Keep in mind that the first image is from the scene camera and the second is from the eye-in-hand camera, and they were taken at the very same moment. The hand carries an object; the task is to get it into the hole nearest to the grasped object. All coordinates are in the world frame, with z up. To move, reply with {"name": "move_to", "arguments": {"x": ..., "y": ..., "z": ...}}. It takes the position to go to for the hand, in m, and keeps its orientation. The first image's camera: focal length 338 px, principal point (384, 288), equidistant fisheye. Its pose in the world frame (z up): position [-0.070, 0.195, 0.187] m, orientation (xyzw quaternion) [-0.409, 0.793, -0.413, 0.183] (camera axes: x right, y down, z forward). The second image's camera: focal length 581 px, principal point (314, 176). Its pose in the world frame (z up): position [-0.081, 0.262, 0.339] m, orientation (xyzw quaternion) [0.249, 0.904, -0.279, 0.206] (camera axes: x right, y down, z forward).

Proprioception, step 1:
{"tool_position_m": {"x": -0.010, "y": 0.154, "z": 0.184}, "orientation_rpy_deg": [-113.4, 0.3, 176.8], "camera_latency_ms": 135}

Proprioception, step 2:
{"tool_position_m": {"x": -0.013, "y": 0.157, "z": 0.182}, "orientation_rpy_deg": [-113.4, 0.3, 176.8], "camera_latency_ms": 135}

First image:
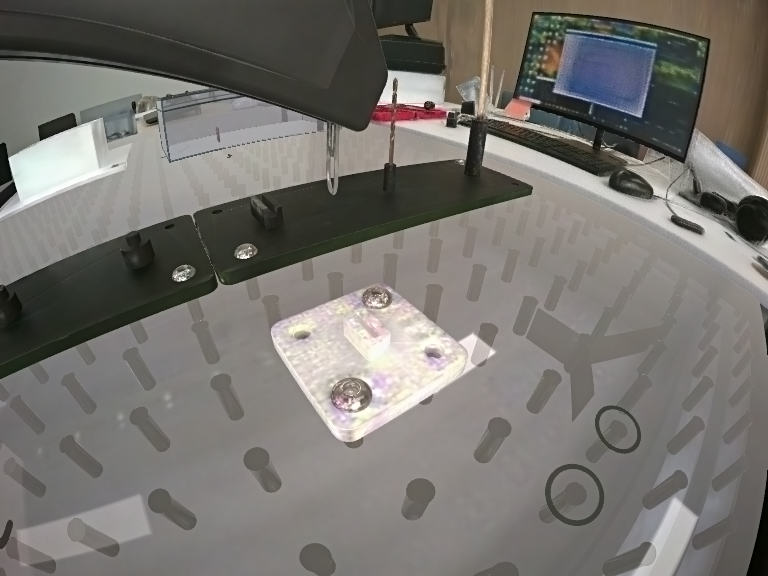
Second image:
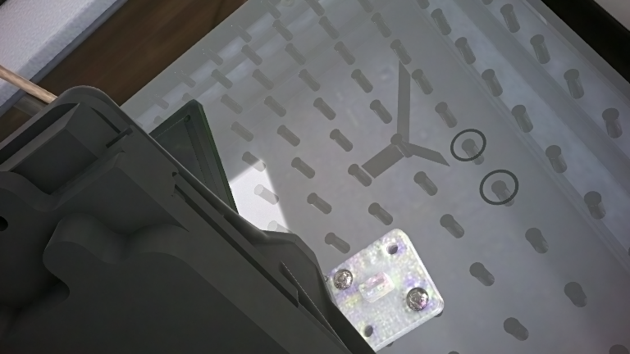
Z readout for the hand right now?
0.182 m
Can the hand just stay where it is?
{"name": "move_to", "arguments": {"x": -0.013, "y": 0.157, "z": 0.182}}
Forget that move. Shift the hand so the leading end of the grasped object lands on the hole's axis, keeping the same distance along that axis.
{"name": "move_to", "arguments": {"x": -0.020, "y": 0.152, "z": 0.182}}
